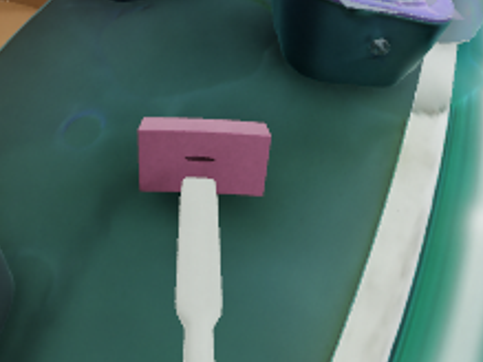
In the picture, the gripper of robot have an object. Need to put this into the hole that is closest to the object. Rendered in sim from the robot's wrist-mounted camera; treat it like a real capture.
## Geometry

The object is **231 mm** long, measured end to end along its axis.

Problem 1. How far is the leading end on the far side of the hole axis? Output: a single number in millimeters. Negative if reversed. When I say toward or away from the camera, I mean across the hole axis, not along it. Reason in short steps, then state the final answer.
Leading end at [198, 178], hole at [199, 159]
Gap along the axis ≈ 33.2 mm
Pushed straight in, it lands at [199, 156]
Its miss has a component of 2.4 px towards the camera
Scale that way ≈ 1.52 px/mm
Offset = 2.4 / 1.52 = 1.6 mm
So: -1.6
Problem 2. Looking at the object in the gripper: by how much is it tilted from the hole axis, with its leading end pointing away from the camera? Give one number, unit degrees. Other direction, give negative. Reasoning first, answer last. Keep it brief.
If it were straight, the object would be seen about 24° from end-on
It's seen about 29° from end-on
Its back end leans 29 - 24 = 5° away from the camera, so its leading end points towards the camera
So: -5
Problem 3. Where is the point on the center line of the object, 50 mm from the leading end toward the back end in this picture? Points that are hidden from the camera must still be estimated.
[199, 234]
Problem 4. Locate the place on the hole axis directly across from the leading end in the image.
[199, 181]
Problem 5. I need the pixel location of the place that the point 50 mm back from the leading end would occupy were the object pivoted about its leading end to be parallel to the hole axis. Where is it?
[198, 225]
